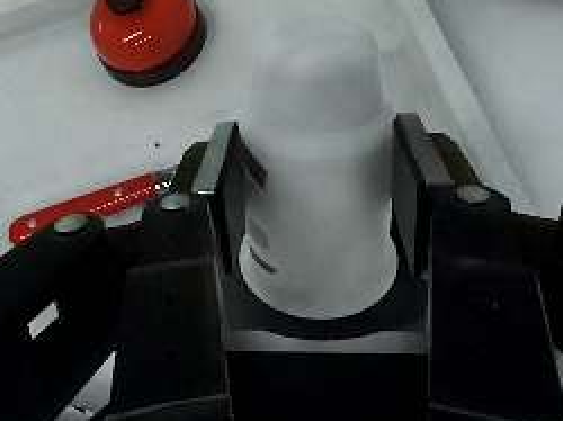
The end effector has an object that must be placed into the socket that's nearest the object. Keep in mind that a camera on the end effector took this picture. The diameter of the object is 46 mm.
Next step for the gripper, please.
Tilt the object's rear end 2 degrees to the right and 11 degrees nearer to the camera, pivoting on its leading end. Shift the object 16.6 mm to the right and 10.1 mm further from the camera. Then guide it straight in.
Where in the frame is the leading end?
(317, 255)
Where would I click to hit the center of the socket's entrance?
(371, 258)
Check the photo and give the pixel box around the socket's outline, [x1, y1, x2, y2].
[299, 202, 448, 326]
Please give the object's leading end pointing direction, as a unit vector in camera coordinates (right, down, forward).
[0.07, 0.86, 0.51]
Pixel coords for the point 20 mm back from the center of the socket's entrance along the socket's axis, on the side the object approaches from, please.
(377, 218)
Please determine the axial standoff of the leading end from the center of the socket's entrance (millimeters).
12.4 mm
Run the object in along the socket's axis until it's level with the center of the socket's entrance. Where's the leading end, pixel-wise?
(316, 278)
